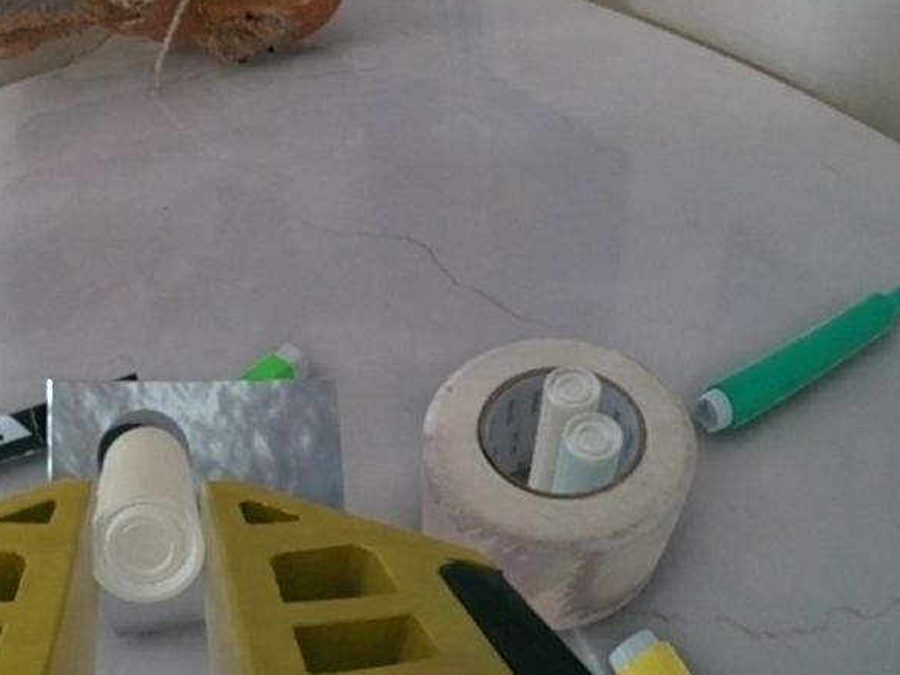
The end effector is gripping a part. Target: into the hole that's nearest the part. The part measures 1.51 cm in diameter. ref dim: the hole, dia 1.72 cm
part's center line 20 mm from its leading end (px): [145, 501]
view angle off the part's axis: 14.8 deg
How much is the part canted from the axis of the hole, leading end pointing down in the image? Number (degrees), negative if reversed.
-17.5
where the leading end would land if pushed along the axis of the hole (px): [144, 468]
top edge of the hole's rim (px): [145, 408]
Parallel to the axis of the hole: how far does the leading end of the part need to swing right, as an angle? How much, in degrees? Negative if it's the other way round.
-6.9
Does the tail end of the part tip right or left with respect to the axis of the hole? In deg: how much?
6.9 deg left
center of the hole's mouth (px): [144, 456]
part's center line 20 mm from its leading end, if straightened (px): [162, 462]
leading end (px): [146, 468]
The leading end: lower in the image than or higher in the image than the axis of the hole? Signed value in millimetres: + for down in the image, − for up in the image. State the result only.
2.4
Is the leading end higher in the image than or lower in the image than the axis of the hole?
lower
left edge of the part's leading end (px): [103, 465]
